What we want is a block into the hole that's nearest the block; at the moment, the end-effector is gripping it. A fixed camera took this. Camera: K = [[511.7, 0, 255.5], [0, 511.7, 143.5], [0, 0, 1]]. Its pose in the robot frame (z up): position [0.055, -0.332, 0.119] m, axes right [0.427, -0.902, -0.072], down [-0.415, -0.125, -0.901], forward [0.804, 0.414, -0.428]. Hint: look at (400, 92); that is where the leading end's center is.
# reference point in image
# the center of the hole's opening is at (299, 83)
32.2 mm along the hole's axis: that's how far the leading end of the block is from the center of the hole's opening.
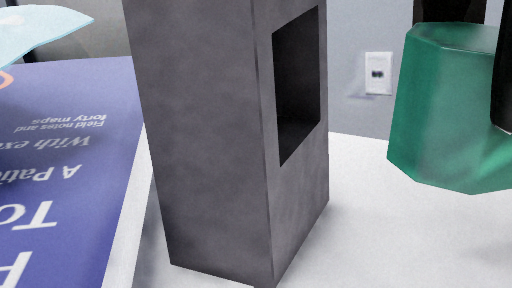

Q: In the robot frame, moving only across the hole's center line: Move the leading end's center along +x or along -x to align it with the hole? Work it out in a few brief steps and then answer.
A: Move down in the image ≈ -0.2 mm, along [-0.35, 0.00, -0.94]
Move farther from the camera ≈ -3.2 mm, along [0.94, 0.00, -0.35]
x: -0.2 × -0.35 + -3.2 × 0.94 = -2.9 mm
Answer: -x
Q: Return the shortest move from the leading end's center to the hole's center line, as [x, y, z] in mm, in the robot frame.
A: [-2.9, 0.0, 1.3]
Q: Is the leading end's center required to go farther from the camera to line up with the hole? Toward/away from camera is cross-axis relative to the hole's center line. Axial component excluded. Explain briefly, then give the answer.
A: Leading end at (400, 92), hole at (299, 83)
Gap along the axis ≈ 32.2 mm
Pushed straight in, it lands at (302, 84)
Its miss has a component of 3.3 px farther from the camera
Scale that way ≈ 1.04 px/mm
Offset = 3.3 / 1.04 = 3.2 mm
Answer: no
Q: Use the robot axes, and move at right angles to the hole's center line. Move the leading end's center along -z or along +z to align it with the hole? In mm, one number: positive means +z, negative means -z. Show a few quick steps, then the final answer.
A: Move down in the image ≈ -0.2 mm, along [-0.35, 0.00, -0.94]
Move farther from the camera ≈ -3.2 mm, along [0.94, 0.00, -0.35]
z: -0.2 × -0.94 + -3.2 × -0.35 = 1.3 mm
Answer: 1.3
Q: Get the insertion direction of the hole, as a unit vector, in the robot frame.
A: [0.00, 1.00, 0.00]
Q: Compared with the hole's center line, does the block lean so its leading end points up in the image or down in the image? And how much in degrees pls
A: up, 5 degrees
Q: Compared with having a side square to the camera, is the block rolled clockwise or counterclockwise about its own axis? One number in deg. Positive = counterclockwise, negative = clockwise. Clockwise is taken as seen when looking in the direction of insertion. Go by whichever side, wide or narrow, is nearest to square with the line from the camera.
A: 19
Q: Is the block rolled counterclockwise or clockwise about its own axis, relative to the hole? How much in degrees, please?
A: clockwise, 3 degrees
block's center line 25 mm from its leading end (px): (486, 107)
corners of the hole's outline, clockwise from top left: (271, 33), (318, 3), (320, 120), (279, 168)
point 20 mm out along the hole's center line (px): (359, 87)
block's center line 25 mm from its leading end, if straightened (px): (488, 99)
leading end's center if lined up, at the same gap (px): (398, 91)
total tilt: 6 degrees
